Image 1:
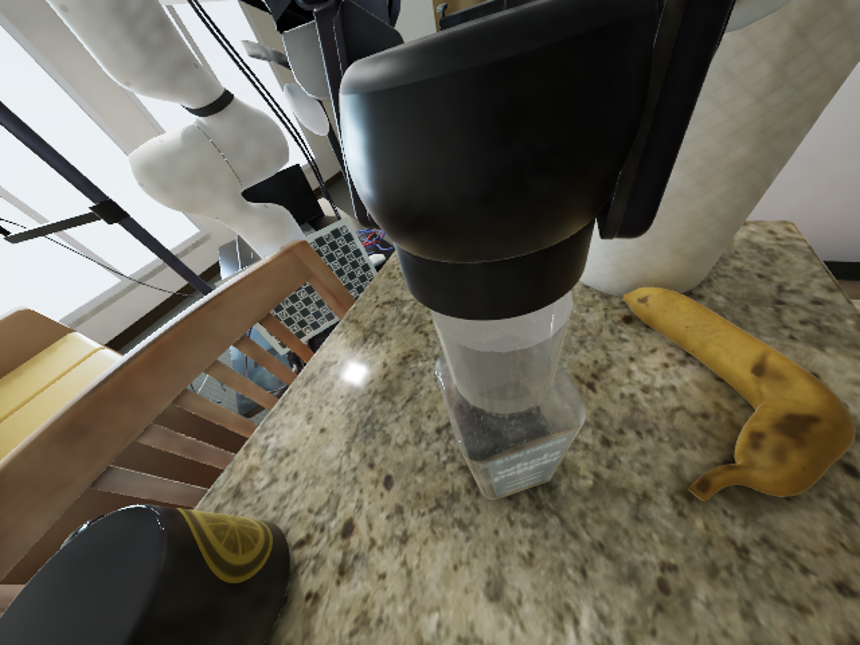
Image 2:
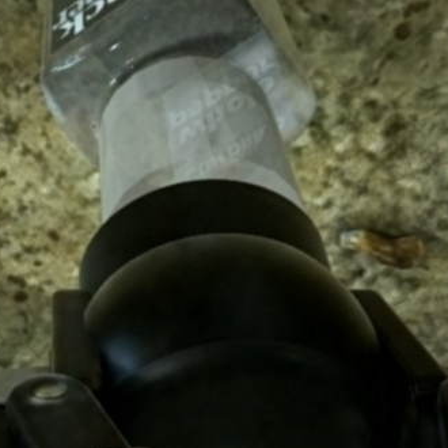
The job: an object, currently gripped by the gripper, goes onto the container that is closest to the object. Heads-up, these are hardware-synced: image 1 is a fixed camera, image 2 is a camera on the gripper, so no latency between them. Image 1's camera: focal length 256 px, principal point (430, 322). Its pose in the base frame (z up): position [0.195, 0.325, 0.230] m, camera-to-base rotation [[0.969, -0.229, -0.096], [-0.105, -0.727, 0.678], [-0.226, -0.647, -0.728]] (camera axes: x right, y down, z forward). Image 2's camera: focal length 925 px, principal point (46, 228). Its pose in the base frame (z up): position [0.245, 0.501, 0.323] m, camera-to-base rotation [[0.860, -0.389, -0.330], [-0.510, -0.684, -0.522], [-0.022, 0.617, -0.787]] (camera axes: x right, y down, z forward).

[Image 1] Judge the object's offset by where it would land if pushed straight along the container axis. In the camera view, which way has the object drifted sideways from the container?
To the left
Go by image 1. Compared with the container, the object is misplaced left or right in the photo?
Left
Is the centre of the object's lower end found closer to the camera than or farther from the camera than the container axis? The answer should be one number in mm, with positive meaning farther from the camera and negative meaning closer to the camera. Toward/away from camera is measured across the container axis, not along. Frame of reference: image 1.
1.9
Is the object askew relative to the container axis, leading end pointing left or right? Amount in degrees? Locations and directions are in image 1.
Left, 1°
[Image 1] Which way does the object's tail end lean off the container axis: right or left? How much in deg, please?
Right, 1°
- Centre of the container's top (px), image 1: (496, 295)
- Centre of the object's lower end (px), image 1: (487, 256)
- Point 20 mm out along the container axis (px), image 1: (493, 238)
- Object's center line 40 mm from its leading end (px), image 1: (476, 51)
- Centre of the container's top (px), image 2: (204, 240)
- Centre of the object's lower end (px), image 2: (201, 278)
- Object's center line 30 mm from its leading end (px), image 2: (223, 395)
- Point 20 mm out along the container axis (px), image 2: (216, 306)
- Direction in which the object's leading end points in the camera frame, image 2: [0.01, -0.61, 0.79]
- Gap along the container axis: 13.5 mm
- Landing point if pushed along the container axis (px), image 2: (193, 235)
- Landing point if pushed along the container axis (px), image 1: (490, 292)
